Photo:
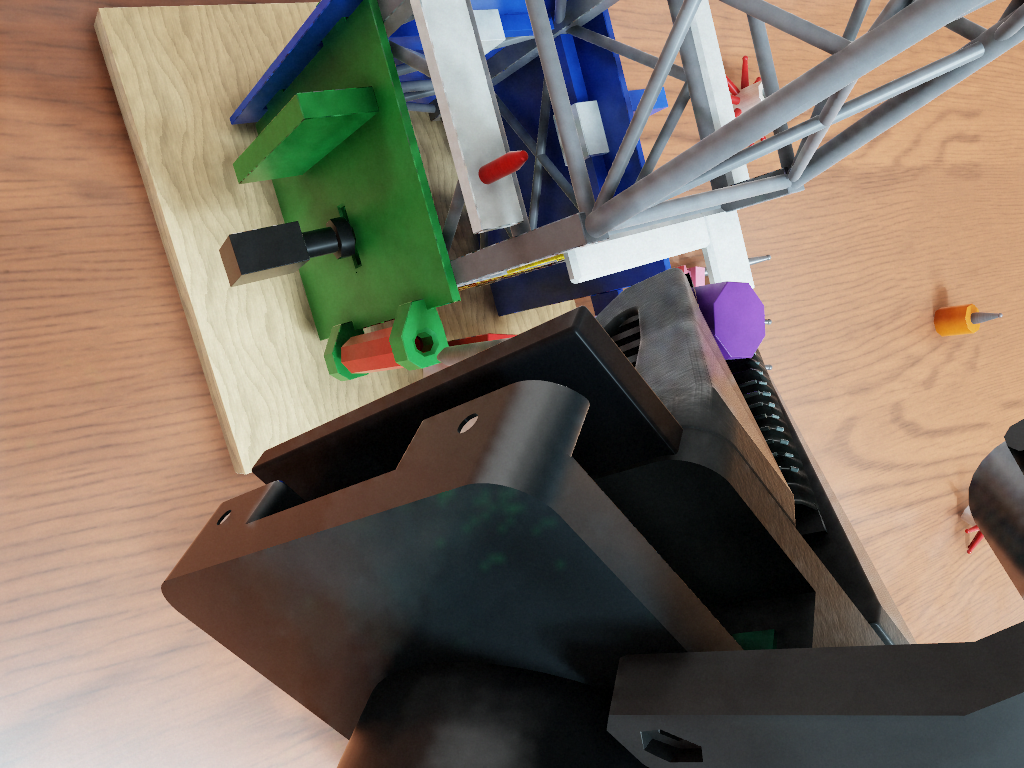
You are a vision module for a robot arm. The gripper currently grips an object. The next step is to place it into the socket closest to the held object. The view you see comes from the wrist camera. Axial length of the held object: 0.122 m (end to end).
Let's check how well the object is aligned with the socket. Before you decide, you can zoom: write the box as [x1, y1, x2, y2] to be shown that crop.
[390, 300, 490, 400]
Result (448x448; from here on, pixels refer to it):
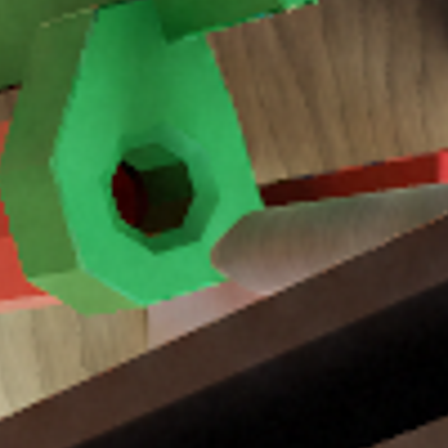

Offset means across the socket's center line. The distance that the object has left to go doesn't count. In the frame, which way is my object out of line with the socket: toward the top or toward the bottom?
bottom

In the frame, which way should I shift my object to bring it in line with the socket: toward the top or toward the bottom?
top

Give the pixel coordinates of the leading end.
[222, 256]

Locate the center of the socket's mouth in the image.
[160, 187]

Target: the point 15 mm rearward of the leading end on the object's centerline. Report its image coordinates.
[328, 243]

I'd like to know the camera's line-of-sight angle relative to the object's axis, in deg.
29

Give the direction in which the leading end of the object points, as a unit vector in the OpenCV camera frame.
[-0.56, 0.03, 0.83]

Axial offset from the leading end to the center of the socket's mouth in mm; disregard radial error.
8 mm

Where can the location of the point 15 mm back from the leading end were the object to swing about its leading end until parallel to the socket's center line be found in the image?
[325, 239]

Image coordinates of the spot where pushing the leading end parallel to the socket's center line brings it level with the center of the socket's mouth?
[172, 265]
